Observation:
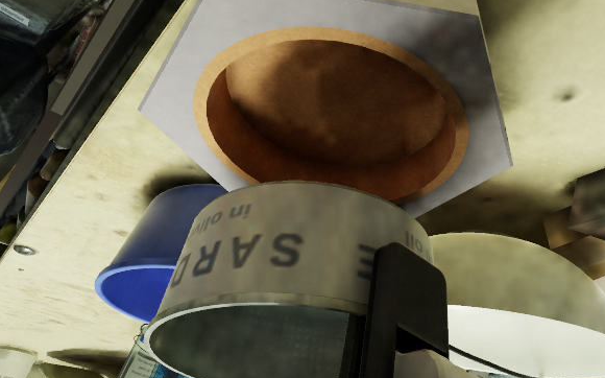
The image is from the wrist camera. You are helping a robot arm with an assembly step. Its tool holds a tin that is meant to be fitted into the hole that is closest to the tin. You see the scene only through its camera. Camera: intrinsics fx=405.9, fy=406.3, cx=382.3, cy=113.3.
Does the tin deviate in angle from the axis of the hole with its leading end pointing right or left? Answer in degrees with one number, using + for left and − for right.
1
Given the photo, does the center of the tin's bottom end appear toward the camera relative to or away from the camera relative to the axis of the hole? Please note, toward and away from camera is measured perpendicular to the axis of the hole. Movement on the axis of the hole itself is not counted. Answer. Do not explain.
Away
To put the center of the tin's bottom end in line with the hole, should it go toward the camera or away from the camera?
Toward
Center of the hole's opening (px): (332, 140)
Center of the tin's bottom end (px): (315, 249)
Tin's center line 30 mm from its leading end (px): (300, 343)
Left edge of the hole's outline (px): (206, 118)
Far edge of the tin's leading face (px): (306, 297)
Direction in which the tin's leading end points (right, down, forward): [0.02, -0.68, 0.73]
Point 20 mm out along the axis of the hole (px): (323, 189)
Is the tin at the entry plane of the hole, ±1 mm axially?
No
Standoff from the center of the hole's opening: 25.7 mm
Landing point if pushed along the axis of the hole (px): (326, 187)
